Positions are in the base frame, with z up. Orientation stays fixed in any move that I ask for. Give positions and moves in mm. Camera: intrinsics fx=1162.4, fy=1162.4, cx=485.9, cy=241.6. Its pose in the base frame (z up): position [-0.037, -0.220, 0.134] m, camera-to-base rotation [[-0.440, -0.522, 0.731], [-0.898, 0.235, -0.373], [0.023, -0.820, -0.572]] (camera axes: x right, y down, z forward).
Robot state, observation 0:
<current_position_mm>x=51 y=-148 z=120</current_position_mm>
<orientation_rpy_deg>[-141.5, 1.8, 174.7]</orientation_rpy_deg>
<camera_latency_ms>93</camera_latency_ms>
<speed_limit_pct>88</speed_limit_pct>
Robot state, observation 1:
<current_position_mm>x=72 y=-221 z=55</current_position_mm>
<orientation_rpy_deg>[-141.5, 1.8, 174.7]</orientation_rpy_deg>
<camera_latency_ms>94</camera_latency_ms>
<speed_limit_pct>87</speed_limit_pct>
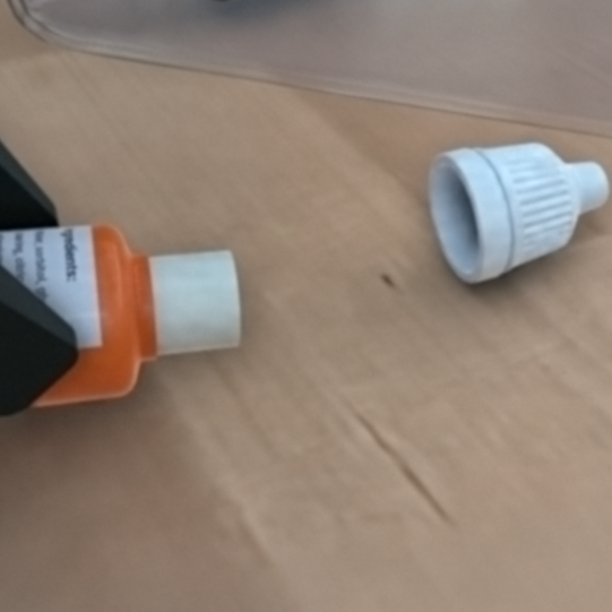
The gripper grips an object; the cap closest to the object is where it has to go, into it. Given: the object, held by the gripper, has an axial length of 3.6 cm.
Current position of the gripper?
x=72 y=-221 z=55

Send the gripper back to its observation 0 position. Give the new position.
x=51 y=-148 z=120

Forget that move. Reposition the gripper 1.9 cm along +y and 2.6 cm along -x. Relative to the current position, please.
x=-26 y=19 z=0
